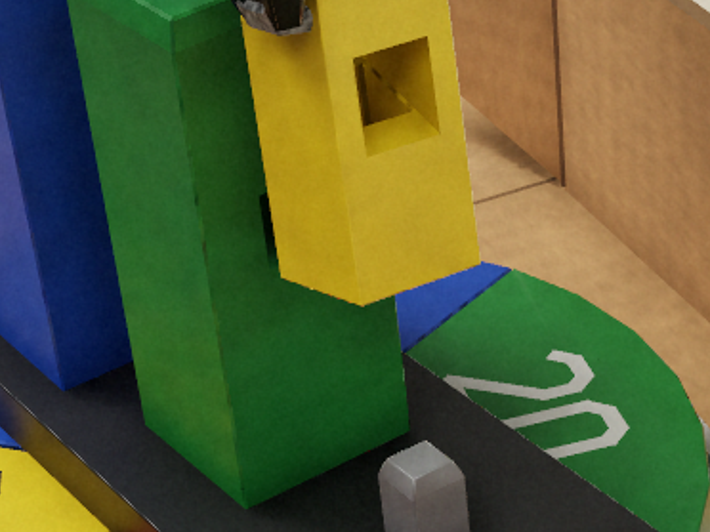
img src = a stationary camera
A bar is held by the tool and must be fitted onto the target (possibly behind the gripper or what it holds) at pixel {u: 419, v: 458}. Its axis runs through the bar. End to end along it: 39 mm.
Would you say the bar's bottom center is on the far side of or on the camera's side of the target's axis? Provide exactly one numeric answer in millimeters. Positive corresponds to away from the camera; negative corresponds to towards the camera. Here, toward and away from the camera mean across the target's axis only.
-1.8
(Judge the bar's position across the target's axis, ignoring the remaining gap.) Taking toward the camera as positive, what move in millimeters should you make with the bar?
-1.8 mm
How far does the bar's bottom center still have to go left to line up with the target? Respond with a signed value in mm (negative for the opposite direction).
-1.7
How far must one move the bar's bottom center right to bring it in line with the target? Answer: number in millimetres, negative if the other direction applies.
+1.7
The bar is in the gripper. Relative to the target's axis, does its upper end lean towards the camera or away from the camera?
away
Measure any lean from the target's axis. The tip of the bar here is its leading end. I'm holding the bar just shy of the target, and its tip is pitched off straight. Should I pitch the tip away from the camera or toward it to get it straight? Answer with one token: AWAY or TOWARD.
AWAY
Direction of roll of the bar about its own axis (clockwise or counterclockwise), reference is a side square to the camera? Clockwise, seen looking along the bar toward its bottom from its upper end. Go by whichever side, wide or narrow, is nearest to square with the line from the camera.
counterclockwise
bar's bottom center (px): x=380, y=272
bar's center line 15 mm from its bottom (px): x=358, y=121
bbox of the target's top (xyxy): [379, 435, 459, 482]
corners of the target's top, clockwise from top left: x=379, y=457, x=425, y=435, x=459, y=460, x=412, y=482
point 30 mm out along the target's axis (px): x=390, y=202
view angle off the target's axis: 54 deg
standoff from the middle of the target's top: 23.6 mm
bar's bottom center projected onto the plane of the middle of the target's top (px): x=403, y=471
